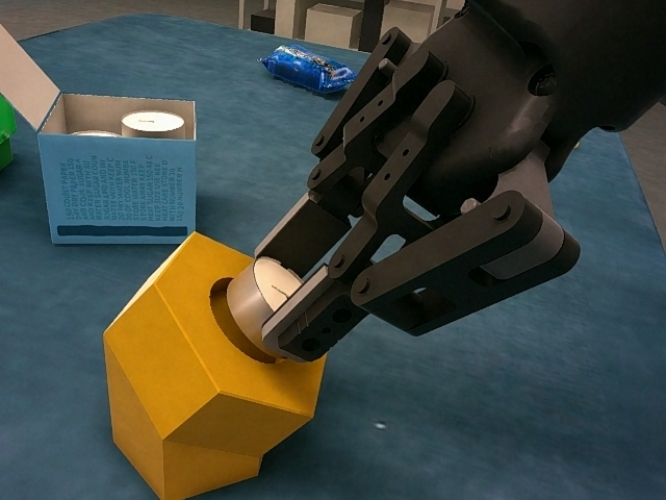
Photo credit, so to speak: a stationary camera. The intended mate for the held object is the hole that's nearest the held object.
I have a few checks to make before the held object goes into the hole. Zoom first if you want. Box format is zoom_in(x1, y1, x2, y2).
zoom_in(170, 220, 350, 400)
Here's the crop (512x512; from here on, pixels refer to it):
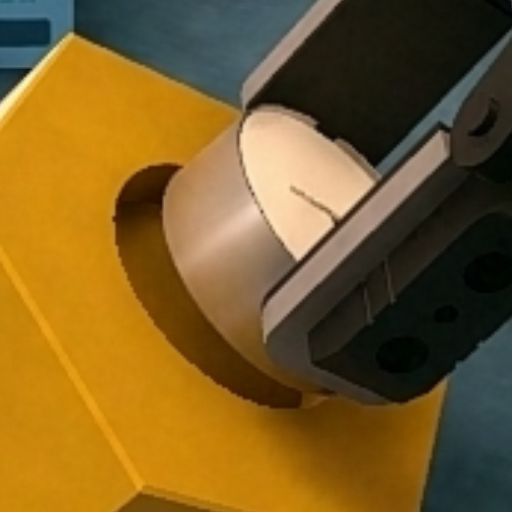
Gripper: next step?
Swing the held object's rear end 4° to the near side, pivoting on its leading end. Shift the held object 2.5 mm toward the top of the picture and 1.6 mm to the near side. Then guide it straight in.
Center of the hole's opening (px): (233, 282)
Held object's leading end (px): (265, 279)
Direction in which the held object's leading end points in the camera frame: [-0.73, 0.60, 0.33]
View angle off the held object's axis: 62°
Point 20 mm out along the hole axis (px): (330, 197)
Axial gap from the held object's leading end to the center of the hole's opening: 3.1 mm
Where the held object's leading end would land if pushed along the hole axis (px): (250, 291)
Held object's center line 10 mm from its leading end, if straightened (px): (312, 237)
